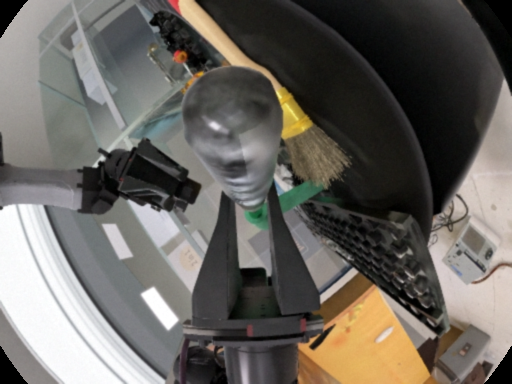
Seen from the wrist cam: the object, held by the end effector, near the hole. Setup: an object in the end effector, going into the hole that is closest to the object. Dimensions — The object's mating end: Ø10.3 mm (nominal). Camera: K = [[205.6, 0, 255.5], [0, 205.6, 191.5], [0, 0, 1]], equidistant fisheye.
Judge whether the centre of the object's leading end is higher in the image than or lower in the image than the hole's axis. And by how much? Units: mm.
Lower, 0.1 mm
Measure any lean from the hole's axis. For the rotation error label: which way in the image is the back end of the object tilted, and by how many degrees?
Right, 14°
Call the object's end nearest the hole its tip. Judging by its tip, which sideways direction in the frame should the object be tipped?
Right
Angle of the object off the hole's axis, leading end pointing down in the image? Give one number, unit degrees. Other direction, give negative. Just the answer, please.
-6
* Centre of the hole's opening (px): [255, 211]
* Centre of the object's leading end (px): [254, 210]
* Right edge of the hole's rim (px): [262, 211]
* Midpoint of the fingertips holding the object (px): [250, 180]
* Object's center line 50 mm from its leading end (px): [251, 199]
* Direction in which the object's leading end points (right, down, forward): [0.03, 0.25, 0.97]
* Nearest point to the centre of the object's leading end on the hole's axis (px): [254, 210]
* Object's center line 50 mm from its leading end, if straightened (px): [233, 192]
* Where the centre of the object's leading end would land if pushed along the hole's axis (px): [255, 212]
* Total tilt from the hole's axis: 15°
